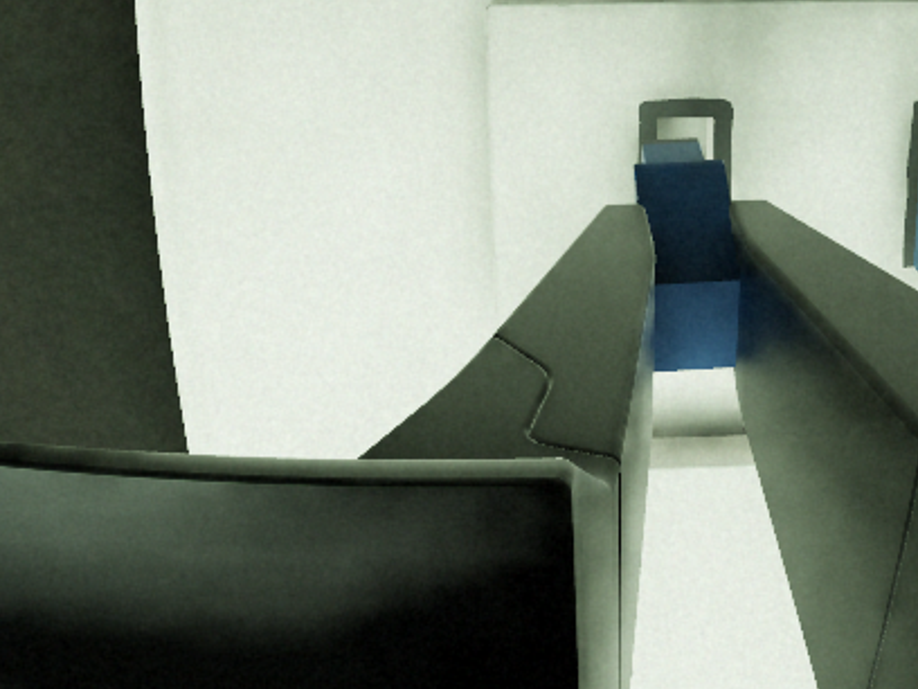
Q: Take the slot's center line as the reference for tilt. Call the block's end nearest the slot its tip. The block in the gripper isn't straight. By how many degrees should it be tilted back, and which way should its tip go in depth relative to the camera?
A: 7.8°, tip away from the camera
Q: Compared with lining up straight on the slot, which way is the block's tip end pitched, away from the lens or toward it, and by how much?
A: Toward the lens, 7.8°
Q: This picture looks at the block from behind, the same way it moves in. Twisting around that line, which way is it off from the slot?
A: Counterclockwise.
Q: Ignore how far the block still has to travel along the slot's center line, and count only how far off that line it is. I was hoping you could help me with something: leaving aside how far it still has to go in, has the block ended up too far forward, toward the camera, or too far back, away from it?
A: forward
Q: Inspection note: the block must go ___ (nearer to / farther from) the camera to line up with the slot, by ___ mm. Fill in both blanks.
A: Farther from, 2.3 mm
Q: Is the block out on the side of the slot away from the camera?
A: No
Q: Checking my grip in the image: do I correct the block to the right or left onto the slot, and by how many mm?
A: Right, 2.4 mm
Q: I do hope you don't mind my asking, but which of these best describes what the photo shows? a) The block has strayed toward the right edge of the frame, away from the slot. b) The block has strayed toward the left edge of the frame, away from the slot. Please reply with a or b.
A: b
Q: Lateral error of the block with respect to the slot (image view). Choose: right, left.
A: Left
